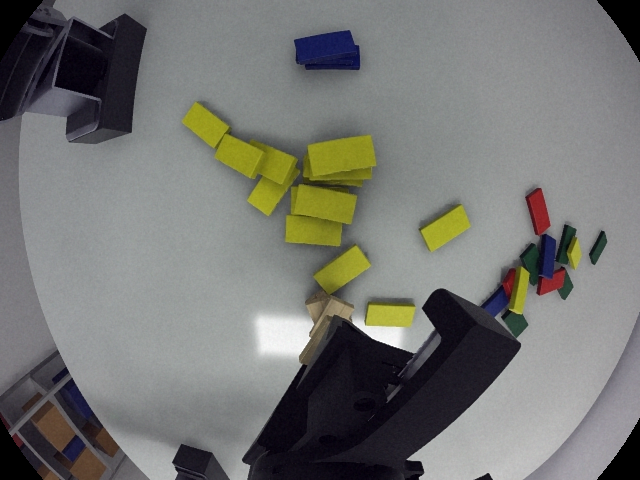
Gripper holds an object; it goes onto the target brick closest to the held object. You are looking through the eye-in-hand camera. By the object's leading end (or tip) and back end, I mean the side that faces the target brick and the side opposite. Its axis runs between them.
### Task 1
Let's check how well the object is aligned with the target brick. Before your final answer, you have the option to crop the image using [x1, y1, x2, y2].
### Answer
[270, 250, 410, 390]
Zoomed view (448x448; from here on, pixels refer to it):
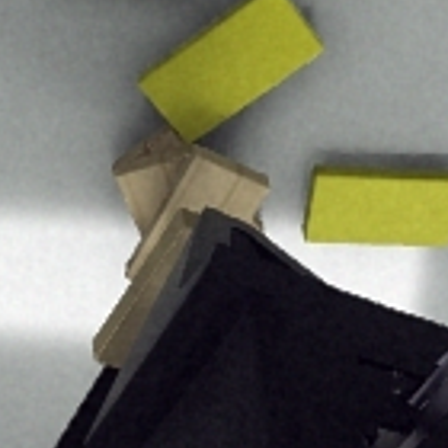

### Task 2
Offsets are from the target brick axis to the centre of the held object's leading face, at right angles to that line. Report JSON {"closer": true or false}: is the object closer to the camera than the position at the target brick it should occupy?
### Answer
{"closer": true}

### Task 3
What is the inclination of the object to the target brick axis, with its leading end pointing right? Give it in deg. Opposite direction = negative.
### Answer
-10

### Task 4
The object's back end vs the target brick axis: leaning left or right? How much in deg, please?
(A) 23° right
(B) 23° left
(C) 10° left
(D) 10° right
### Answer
D

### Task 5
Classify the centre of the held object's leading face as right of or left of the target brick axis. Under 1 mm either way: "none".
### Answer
Left

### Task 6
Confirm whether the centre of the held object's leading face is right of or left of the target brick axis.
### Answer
Left

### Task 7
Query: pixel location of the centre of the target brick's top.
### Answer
(195, 236)

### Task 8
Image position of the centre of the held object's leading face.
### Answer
(175, 290)

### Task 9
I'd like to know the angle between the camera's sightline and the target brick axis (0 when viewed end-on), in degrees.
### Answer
32

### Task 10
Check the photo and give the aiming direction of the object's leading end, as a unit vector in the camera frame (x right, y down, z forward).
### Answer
[-0.14, -0.32, 0.94]

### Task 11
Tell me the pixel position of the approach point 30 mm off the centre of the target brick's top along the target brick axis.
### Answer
(195, 309)

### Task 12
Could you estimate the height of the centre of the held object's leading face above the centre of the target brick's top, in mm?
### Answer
30.2

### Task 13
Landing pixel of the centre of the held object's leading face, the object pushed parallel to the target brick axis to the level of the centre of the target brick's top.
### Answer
(178, 218)

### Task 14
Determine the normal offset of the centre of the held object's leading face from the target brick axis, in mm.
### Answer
6.6
